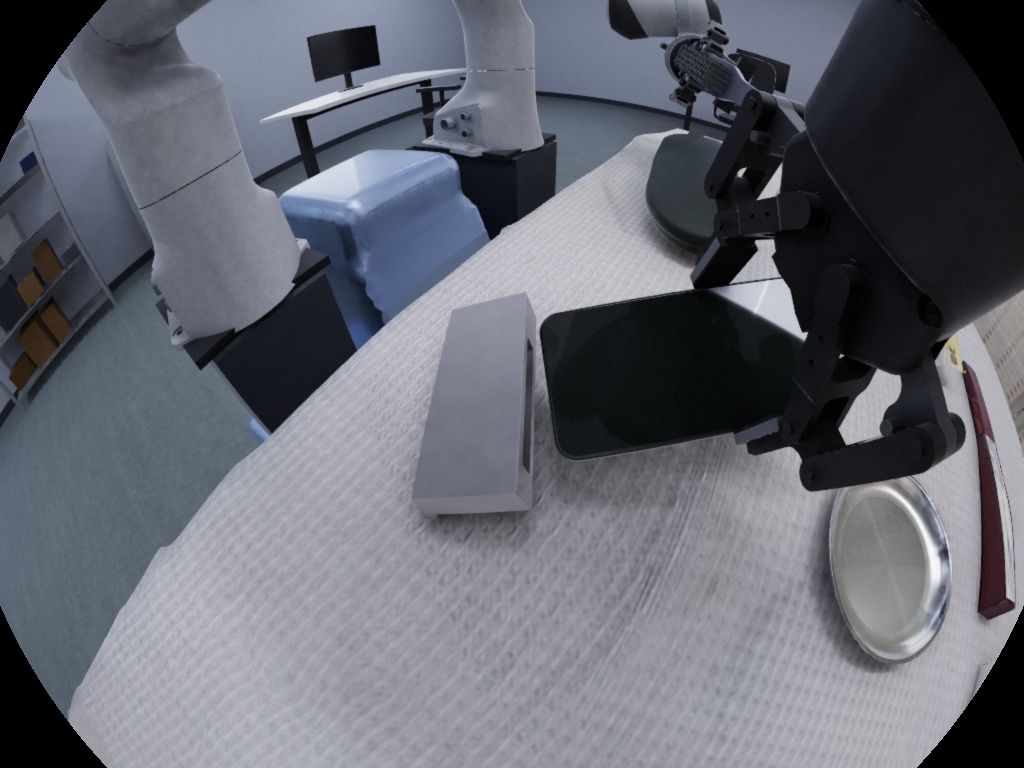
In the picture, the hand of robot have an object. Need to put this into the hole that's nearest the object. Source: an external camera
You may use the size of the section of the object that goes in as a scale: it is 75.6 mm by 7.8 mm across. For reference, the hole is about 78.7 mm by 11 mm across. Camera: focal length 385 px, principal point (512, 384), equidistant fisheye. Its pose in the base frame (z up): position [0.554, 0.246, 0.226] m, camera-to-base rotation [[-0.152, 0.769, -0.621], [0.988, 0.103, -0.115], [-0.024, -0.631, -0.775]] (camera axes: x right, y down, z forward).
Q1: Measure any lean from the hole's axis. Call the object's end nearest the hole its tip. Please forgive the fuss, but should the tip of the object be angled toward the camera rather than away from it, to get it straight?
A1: No

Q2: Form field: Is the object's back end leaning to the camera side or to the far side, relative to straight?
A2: The back end leans 6° to the far side.

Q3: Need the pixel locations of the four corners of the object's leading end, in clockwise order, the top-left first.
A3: (537, 324), (539, 330), (557, 453), (555, 452)

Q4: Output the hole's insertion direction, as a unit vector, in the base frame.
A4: [0.09, -0.95, -0.30]

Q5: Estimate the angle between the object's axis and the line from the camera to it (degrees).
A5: 84

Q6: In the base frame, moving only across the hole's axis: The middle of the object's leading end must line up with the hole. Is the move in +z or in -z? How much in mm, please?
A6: 4.6 mm -z

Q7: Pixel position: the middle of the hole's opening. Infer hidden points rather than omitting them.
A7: (528, 398)

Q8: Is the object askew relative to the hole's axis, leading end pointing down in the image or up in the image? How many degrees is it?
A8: 0 degrees

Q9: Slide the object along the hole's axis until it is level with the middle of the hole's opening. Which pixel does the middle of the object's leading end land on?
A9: (525, 390)

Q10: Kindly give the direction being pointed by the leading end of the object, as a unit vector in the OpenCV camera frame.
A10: [-0.97, 0.17, 0.18]

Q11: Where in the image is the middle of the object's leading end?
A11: (547, 387)

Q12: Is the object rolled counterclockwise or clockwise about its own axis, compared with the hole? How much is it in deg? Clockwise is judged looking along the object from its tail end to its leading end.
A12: 22 degrees counterclockwise

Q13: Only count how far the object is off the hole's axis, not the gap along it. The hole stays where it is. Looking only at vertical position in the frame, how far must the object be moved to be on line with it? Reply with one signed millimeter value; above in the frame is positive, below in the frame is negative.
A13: -4.0 mm

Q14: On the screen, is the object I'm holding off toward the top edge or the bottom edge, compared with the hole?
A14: top

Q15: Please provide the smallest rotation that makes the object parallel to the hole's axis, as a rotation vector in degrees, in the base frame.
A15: [4, 2, -4]

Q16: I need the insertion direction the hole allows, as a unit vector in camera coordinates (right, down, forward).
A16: [-0.94, 0.16, 0.29]

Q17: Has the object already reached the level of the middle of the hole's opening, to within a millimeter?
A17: no

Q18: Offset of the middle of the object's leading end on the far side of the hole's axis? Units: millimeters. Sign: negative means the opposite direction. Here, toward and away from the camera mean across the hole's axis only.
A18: -2.9

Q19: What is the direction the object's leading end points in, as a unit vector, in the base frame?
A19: [0.16, -0.96, -0.23]
